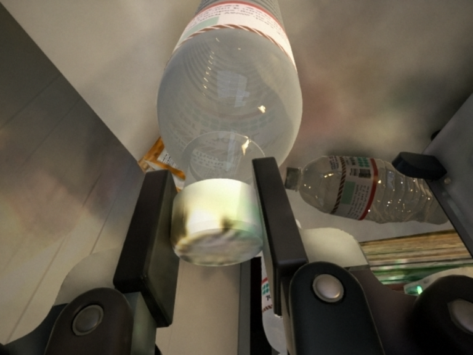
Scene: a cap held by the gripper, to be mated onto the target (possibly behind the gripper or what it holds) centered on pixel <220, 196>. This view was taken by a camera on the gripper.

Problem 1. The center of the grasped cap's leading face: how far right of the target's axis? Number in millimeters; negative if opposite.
-1
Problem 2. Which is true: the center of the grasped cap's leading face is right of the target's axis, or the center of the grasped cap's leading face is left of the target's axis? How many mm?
Left, 1 mm
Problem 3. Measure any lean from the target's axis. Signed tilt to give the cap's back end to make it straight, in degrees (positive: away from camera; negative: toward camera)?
-4°
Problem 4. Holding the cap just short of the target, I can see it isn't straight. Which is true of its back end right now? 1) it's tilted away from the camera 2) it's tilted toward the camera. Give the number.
1
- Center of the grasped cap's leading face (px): [217, 206]
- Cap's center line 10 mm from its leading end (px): [219, 236]
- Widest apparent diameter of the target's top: 77 px
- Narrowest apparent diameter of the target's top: 49 px
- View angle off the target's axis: 50°
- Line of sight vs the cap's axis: 57°
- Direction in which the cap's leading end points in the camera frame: [-0.08, -0.77, 0.63]
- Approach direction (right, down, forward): [0.04, -0.72, 0.69]
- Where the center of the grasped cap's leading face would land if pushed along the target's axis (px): [219, 196]
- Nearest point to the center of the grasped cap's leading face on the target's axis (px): [219, 206]
